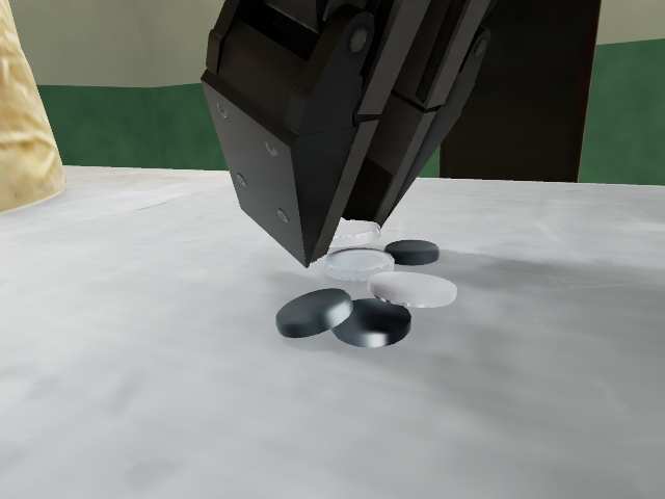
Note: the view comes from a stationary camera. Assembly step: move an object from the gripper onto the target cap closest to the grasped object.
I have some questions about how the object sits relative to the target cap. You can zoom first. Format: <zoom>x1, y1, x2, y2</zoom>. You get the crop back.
<zoom>270, 190, 420, 340</zoom>
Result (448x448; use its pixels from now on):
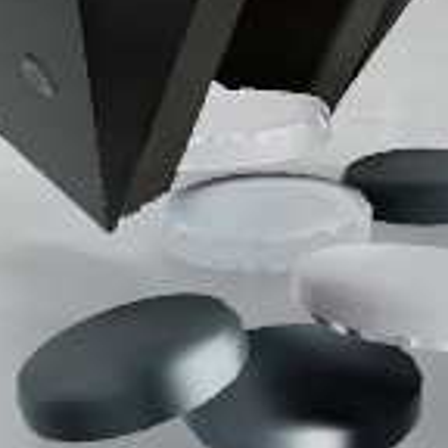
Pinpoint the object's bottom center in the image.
[221, 141]
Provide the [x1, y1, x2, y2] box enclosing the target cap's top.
[156, 168, 371, 241]
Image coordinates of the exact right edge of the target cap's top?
[371, 198]
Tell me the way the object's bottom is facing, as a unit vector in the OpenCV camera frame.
[0.09, 0.96, 0.27]
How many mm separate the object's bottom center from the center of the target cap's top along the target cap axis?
6.1 mm
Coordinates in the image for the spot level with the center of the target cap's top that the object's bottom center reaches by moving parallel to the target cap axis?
[224, 205]
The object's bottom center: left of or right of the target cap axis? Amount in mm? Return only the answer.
left, 3.5 mm
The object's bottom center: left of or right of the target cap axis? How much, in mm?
left, 3.5 mm
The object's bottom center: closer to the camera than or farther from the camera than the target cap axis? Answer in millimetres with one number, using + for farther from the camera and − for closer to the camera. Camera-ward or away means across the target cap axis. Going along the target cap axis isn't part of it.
-0.6
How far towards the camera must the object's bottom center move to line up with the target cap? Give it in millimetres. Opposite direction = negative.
-0.6
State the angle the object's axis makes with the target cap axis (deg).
3°
